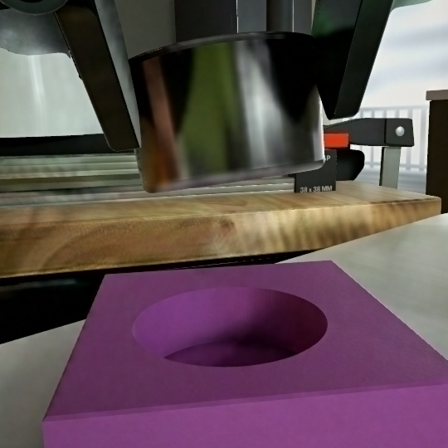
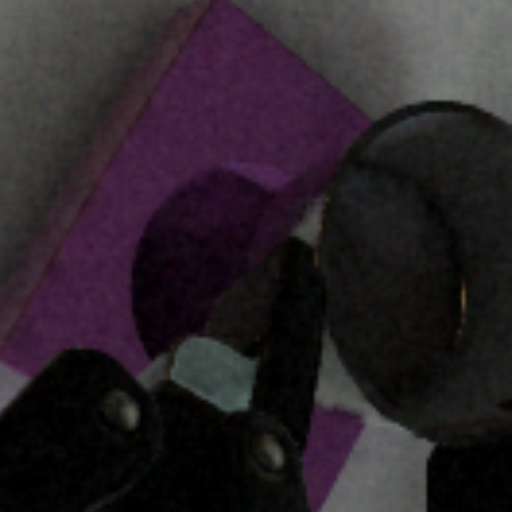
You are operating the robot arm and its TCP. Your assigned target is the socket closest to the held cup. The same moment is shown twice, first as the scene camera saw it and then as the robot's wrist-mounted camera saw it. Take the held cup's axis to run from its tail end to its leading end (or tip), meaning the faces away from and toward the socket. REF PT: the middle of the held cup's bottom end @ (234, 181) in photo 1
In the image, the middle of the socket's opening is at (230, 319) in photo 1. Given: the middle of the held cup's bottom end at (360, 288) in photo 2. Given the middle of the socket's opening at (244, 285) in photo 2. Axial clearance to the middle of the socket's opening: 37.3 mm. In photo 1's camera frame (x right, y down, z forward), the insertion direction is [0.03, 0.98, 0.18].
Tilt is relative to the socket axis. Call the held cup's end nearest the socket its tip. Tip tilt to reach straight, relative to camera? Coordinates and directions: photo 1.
6.2° away from the camera.
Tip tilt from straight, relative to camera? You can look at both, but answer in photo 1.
6.2° toward the camera.
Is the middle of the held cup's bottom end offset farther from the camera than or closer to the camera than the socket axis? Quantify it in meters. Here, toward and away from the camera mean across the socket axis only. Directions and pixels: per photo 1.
farther, 0.004 m
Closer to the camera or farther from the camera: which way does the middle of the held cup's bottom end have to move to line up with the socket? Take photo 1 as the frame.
closer
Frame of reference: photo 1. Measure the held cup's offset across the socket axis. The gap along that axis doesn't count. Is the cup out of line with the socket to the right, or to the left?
right
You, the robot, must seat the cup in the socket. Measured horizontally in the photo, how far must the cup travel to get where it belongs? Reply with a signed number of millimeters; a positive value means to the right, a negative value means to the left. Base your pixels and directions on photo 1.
-2 mm
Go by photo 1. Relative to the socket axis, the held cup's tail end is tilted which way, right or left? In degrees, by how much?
left, 6.6°
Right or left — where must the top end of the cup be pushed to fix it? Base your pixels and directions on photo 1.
It must be pushed to the right.
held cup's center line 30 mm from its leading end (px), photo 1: (218, 68)
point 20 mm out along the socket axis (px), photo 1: (227, 248)
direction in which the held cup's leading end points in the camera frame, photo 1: [0.14, 0.99, 0.07]
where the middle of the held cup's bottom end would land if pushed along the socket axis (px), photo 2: (262, 277)
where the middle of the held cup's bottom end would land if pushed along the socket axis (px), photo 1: (238, 313)
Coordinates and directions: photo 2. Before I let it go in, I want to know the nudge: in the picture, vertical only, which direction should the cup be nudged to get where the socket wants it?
Down
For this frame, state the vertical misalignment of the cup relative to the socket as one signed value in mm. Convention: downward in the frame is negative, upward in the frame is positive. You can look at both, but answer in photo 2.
+2 mm
